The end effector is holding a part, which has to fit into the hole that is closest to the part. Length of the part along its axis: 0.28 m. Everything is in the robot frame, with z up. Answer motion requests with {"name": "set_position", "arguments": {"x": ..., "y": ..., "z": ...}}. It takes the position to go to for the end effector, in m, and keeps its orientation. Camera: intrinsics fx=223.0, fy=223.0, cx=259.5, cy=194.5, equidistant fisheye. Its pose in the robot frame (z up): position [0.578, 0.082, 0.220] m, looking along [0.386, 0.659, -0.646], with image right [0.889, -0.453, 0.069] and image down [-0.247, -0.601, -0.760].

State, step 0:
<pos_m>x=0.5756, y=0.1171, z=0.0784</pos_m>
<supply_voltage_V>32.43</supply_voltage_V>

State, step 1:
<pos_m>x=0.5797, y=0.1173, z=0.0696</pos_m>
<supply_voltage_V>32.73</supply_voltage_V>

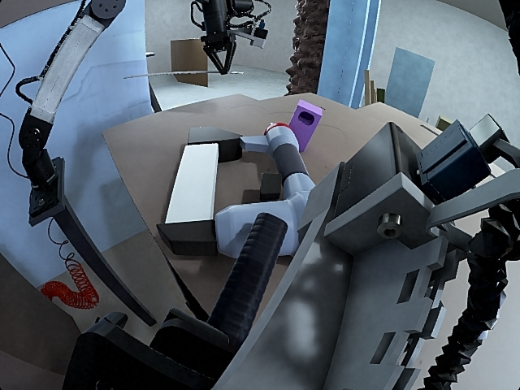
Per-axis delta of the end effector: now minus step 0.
x=0.0041, y=0.0002, z=-0.0088
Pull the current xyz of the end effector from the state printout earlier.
x=0.5797, y=0.1173, z=0.0696
